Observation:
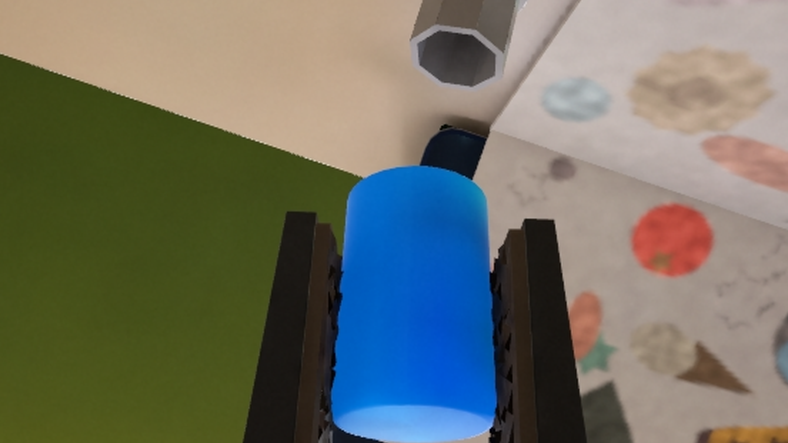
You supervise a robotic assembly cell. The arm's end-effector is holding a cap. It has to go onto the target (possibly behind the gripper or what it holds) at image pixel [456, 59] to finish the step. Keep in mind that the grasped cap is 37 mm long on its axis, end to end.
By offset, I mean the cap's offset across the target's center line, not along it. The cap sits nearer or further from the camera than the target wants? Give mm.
Further, 3 mm.
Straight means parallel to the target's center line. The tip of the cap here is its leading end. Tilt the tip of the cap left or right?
Right
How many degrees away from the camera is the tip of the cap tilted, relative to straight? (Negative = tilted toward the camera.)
6°
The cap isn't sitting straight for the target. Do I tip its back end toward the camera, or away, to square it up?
Away
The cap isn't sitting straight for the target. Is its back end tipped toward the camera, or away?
Toward
